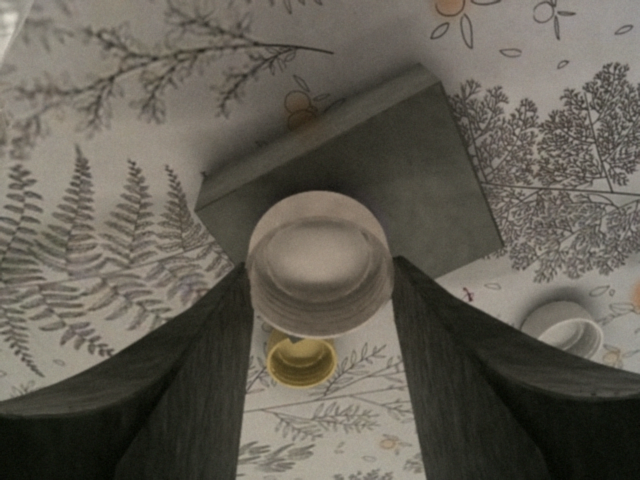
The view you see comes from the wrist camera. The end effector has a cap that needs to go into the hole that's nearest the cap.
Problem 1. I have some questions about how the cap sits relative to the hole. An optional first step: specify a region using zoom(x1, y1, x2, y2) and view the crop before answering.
zoom(220, 50, 480, 310)
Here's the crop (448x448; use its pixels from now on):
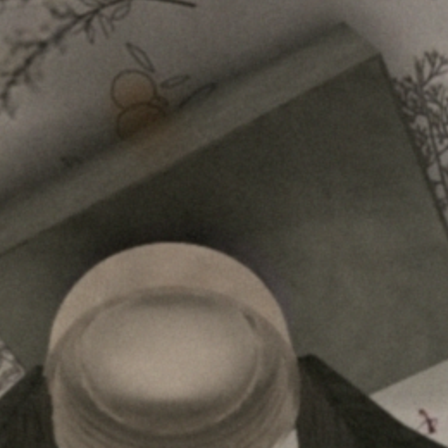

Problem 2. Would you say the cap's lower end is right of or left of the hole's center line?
Left

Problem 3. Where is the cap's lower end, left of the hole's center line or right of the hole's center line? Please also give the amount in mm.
1 mm left

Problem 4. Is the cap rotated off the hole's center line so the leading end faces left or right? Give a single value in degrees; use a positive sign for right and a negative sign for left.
3

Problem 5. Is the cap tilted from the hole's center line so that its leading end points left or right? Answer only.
Right

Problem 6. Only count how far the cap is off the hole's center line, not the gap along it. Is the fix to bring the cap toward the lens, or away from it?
Away from the lens, 10 mm.

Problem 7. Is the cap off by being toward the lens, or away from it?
Toward the lens, 10 mm.
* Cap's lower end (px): (169, 344)
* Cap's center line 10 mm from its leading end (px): (170, 377)
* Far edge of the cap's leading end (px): (183, 434)
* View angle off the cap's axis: 32°
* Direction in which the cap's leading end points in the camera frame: [-0.02, -0.52, 0.86]
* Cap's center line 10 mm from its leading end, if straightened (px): (173, 376)
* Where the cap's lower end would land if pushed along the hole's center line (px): (161, 287)
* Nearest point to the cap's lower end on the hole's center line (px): (184, 391)
